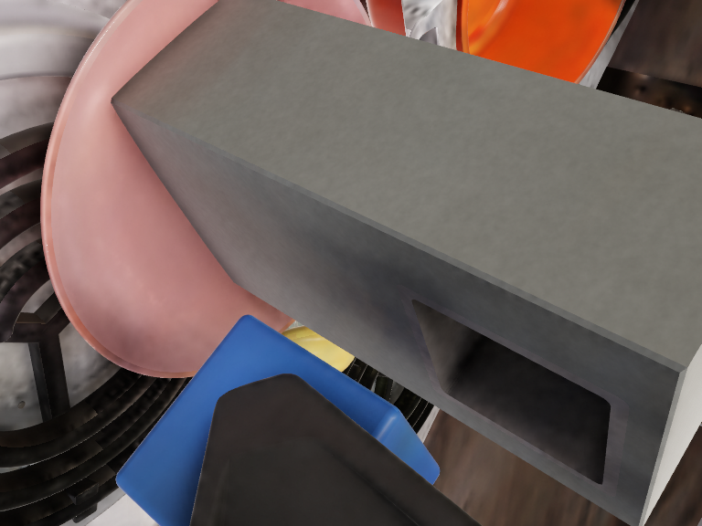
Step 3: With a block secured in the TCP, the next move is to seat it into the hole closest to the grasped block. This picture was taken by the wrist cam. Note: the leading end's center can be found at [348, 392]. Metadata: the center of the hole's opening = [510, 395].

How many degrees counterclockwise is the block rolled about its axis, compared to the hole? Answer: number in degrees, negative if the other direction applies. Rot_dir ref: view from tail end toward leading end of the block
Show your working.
Across its leading end, its midline runs from [281, 349] to [426, 443]
Matched to the hole, that would run from [282, 349] to [425, 442]
So it's rolled about 1° clockwise
Final answer: -1
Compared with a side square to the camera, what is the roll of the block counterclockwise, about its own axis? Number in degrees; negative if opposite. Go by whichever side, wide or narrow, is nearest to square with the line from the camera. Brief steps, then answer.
Across its leading end, its midline runs from [281, 349] to [426, 443]
Square to the camera, that would run from [273, 337] to [426, 449]
So it's rolled about 26° counterclockwise
Final answer: 26
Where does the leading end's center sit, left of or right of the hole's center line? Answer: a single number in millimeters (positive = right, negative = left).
-20.1
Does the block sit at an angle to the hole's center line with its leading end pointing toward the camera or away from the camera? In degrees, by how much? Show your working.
If it were straight, the block would be seen about 79° from end-on
It's seen about 83° from end-on
Its tail end leans 83 - 79 = 4° away from the camera, so its leading end points toward the camera
Final answer: 4° toward
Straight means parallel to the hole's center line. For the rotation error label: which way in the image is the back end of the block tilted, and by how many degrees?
Right, 2°
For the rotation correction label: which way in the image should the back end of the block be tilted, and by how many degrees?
Left, 2°
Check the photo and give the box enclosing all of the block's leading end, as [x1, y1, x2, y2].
[243, 307, 444, 470]
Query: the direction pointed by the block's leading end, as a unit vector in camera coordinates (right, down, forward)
[0.58, -0.77, 0.27]
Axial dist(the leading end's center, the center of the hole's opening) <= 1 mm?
No
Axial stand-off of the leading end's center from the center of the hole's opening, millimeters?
15.8 mm
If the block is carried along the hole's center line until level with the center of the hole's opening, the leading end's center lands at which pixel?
[408, 315]
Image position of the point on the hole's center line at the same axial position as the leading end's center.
[454, 478]
